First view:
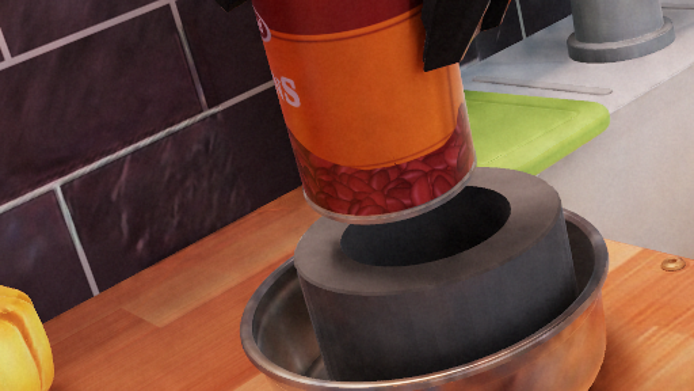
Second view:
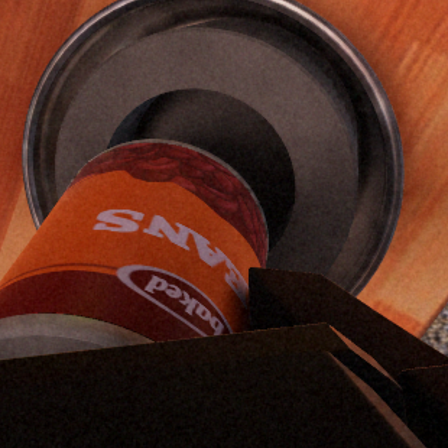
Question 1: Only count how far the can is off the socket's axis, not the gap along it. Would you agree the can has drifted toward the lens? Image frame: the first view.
Yes

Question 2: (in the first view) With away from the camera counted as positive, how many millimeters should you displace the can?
4 mm

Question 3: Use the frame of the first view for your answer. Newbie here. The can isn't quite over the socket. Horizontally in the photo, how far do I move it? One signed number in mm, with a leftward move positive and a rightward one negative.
-6 mm

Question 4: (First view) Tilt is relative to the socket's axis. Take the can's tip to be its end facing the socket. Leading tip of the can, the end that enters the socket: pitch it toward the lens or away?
Toward the lens
